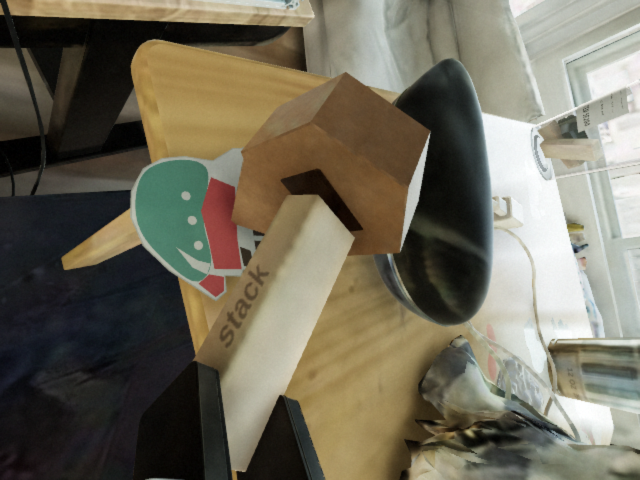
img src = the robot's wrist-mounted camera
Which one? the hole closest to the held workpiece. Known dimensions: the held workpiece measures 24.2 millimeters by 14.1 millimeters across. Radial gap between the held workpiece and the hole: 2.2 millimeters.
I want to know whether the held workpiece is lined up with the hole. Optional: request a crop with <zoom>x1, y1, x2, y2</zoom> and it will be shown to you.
<zoom>60, 80, 390, 410</zoom>
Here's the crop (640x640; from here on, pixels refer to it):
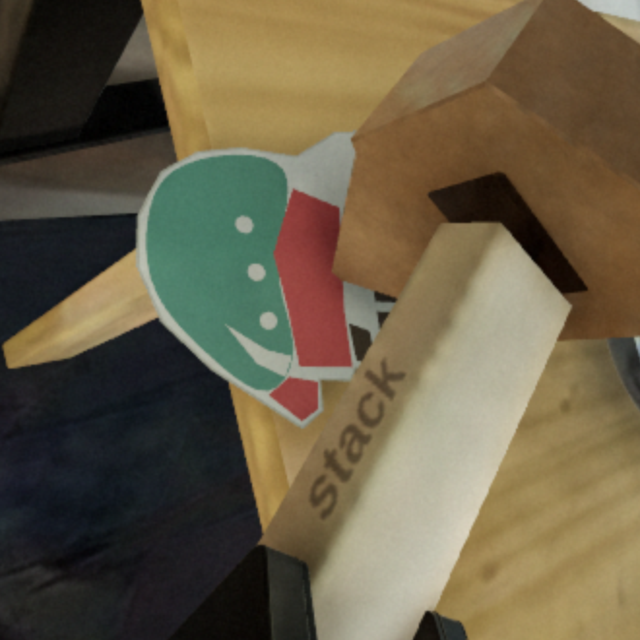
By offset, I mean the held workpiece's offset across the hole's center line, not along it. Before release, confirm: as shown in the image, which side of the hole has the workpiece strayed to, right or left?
Right
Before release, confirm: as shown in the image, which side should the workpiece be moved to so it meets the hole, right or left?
Left
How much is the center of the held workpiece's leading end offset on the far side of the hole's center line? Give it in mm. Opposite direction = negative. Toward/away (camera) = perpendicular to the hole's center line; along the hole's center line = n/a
-1.0
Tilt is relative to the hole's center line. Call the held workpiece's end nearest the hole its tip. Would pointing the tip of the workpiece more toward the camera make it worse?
Yes
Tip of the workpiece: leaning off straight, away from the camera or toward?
Toward
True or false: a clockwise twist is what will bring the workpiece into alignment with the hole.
False
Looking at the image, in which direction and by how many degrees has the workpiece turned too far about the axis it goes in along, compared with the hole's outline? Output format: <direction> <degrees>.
clockwise 6
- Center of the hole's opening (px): x=508, y=242
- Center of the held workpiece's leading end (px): x=508, y=265
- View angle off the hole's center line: 54°
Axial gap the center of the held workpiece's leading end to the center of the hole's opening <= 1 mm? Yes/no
No
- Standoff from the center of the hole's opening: 4.9 mm
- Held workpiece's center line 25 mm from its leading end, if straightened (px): x=444, y=382
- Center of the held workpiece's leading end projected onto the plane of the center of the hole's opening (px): x=519, y=244
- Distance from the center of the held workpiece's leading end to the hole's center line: 2.1 mm
